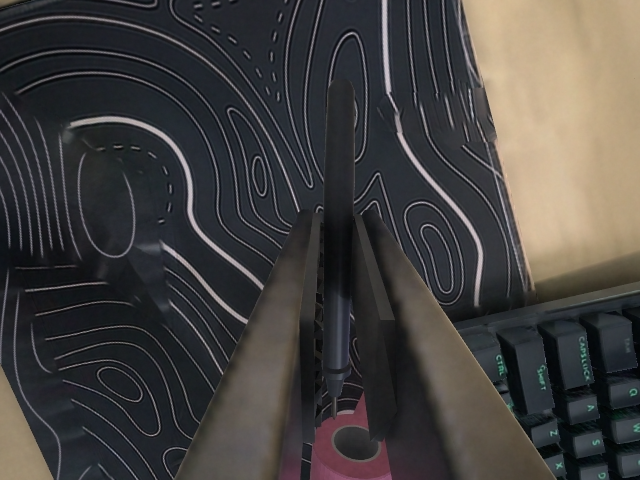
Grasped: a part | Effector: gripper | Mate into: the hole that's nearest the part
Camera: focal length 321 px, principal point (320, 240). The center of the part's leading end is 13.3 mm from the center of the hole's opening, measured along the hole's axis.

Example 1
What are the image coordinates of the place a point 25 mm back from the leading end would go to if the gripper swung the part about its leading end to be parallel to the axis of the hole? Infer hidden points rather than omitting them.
(339, 346)
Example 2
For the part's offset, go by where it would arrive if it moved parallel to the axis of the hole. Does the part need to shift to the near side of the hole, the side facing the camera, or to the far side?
far
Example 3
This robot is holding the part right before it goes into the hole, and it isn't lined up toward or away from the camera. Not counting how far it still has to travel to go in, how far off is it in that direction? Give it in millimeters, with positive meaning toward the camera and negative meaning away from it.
+9 mm
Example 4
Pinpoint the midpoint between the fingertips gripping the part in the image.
(336, 252)
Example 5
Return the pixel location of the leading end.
(334, 420)
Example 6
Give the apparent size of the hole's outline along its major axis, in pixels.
45
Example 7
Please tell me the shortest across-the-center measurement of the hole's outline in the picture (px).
32
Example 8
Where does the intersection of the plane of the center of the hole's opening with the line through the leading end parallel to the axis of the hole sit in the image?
(331, 458)
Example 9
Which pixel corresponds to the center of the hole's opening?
(356, 442)
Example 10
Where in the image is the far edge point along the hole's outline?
(356, 426)
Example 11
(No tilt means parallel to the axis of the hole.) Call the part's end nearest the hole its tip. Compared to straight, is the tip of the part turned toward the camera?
No
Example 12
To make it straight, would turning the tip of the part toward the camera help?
Yes
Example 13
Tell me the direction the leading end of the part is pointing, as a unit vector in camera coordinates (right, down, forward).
[-0.01, 0.98, 0.21]
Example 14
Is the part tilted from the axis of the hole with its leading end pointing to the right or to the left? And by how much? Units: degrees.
2.6° right
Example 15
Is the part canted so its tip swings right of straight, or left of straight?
Right
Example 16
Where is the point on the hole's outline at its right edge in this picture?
(378, 445)
